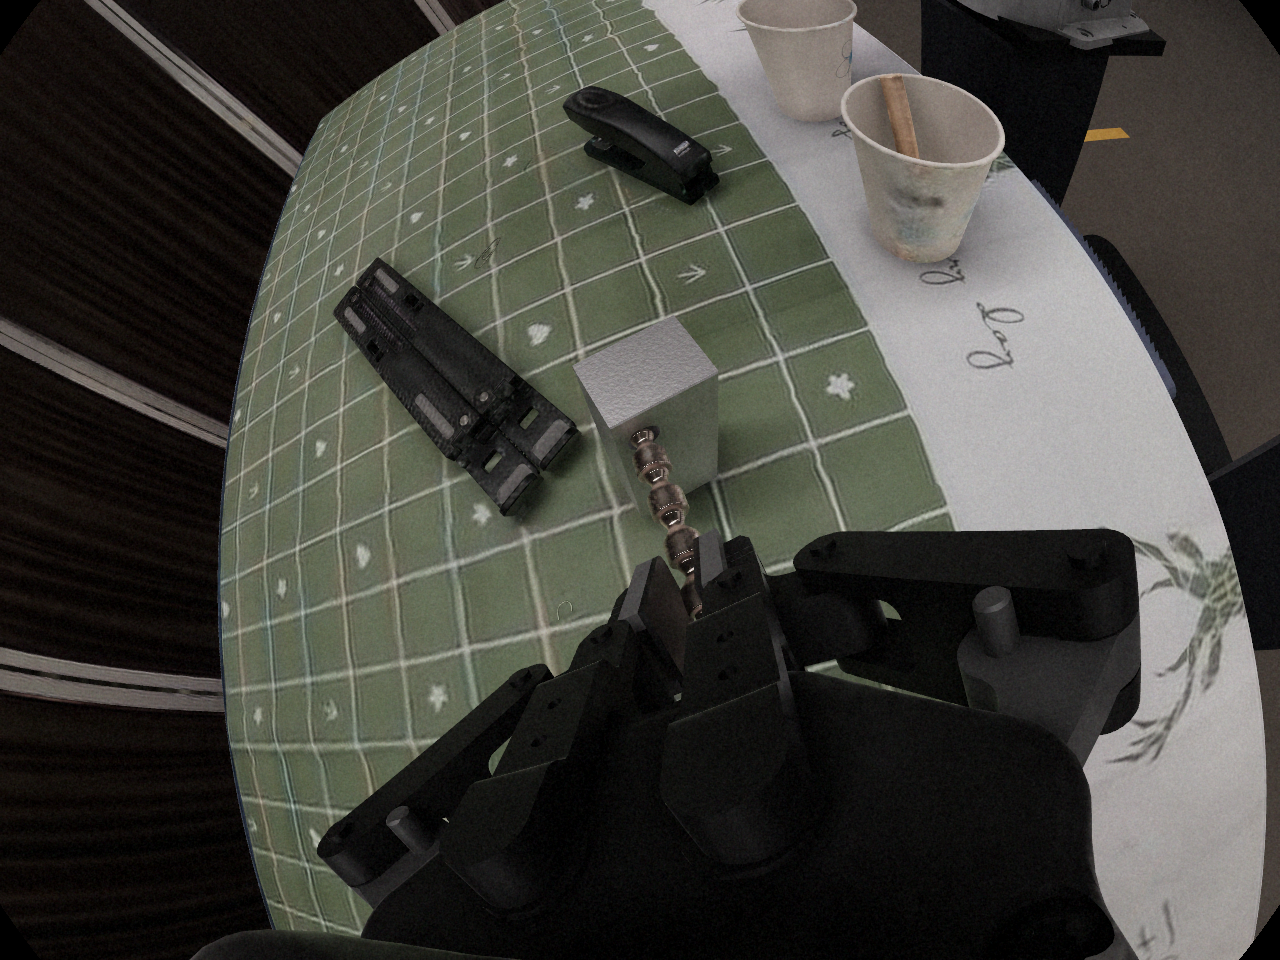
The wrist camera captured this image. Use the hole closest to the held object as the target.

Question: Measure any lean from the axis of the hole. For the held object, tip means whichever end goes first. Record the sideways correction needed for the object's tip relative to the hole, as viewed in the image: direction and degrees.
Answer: Left, 8.8°
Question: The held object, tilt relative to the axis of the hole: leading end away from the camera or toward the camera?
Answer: away
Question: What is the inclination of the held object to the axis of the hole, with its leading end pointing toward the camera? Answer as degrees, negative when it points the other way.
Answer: -9.8
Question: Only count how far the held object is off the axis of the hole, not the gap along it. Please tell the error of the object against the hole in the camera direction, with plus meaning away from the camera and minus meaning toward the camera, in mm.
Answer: -4.7 mm
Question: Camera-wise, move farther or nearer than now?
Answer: Farther
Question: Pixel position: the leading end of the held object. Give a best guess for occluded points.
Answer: (641, 436)
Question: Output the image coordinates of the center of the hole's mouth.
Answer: (644, 437)
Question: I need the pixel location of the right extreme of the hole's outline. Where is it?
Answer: (659, 428)
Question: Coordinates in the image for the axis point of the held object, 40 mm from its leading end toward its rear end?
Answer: (680, 538)
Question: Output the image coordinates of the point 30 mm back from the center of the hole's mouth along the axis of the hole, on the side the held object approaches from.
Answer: (688, 508)
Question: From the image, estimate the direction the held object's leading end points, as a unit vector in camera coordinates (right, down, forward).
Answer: [-0.29, -0.79, 0.54]
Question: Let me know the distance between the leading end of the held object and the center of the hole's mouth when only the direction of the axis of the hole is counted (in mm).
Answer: 1.3 mm
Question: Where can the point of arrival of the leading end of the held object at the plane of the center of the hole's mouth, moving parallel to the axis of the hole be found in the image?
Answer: (639, 433)
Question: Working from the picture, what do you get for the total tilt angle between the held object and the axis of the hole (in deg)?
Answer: 13.1 degrees
